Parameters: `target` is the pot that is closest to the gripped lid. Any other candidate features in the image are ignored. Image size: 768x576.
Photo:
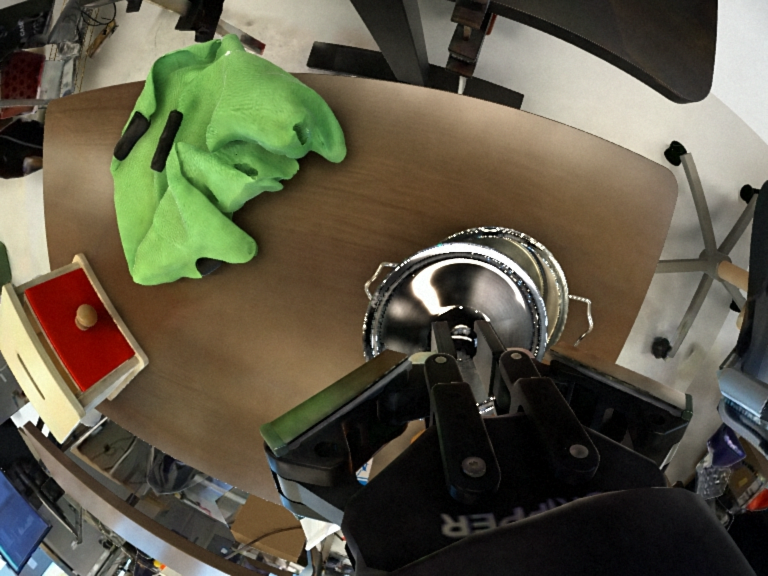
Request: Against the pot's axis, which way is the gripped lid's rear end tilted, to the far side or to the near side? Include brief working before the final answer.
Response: Leading end at [458, 338]
10 mm back along its center line: [461, 343]
If it were straight, that would be at [458, 348]
The difference has a component of 3.3 px to the near side
At about 1.77 px/mm, that's 3.3 / 1.77 = 1.9 mm
Its rear end leans asin(1.9 / 10) = 11° that way, so its leading end points to the far side
=> Near side
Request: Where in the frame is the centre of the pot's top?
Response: [487, 313]
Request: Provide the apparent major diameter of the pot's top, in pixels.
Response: 169 px
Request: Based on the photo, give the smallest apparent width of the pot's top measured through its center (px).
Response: 154 px
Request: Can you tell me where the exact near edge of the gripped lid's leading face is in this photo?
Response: [439, 256]
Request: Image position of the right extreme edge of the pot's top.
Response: [569, 296]
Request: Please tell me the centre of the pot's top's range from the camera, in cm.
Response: 20.0 cm
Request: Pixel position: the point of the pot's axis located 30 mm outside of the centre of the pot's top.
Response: [494, 337]
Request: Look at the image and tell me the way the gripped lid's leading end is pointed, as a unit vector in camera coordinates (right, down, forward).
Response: [0.05, -0.13, 0.99]
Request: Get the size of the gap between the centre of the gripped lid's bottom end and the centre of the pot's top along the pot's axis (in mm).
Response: 24.6 mm
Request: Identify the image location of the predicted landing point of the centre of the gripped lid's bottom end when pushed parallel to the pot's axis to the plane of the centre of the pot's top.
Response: [456, 318]
